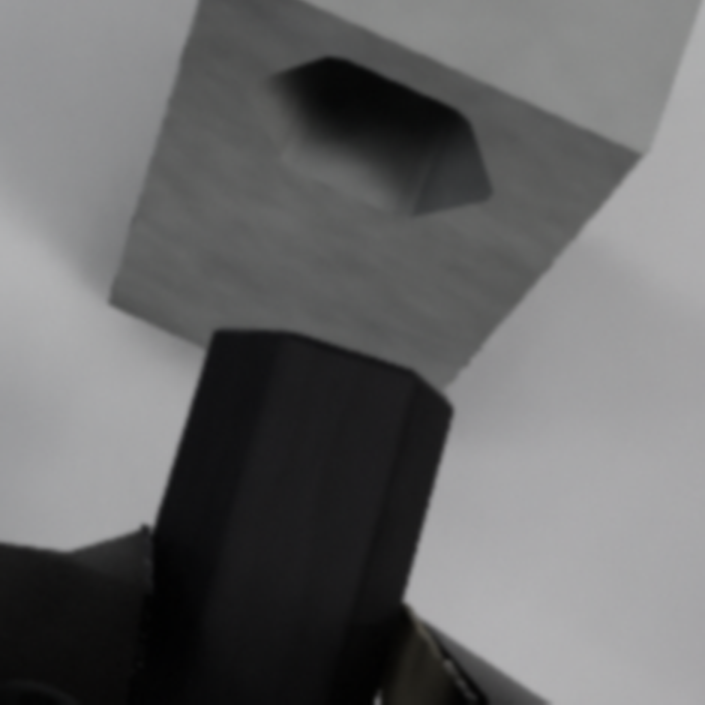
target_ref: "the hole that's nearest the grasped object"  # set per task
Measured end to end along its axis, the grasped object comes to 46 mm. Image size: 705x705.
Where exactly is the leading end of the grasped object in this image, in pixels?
(335, 363)
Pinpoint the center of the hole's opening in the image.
(370, 141)
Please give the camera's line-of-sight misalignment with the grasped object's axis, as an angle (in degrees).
81 degrees
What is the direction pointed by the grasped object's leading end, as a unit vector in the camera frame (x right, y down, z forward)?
[0.29, -0.93, 0.24]
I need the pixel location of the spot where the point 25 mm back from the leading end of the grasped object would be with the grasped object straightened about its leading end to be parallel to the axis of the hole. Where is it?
(226, 623)
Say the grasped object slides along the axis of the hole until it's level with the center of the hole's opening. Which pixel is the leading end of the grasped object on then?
(406, 193)
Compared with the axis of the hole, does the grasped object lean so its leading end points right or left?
Left
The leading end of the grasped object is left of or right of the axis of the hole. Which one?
Right
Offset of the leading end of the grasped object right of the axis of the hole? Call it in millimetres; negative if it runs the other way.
5
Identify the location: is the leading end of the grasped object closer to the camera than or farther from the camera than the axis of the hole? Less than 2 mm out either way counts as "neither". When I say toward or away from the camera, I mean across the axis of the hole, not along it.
Farther
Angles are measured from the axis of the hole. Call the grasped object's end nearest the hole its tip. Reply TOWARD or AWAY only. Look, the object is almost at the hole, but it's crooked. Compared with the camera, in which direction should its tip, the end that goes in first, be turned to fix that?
AWAY
